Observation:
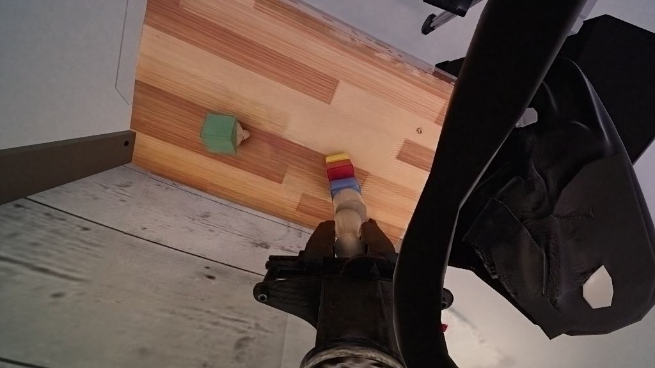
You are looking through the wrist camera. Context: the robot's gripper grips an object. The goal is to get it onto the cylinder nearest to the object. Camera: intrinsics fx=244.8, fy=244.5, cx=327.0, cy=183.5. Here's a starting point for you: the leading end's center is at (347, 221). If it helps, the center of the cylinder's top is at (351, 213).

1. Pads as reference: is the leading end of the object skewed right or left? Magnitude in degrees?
Right, 0.2 deg
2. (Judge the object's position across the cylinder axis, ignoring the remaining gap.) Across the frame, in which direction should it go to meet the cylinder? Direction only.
right
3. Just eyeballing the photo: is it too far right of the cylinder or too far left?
It's too far left.
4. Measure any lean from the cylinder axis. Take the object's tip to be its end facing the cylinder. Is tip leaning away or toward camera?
away
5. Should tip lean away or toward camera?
toward
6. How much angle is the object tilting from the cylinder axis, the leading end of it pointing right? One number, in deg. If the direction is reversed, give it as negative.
4.2
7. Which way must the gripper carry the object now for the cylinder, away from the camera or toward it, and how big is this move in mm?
Toward the camera, 4.7 mm.
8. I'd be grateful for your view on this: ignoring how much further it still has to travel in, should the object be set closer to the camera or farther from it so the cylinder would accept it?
closer
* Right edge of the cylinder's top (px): (367, 209)
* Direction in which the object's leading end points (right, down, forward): [0.06, -0.23, 0.97]
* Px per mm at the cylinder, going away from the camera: 1.0
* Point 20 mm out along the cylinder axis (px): (354, 224)
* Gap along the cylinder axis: 3.3 mm
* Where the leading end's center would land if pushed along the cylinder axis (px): (346, 219)
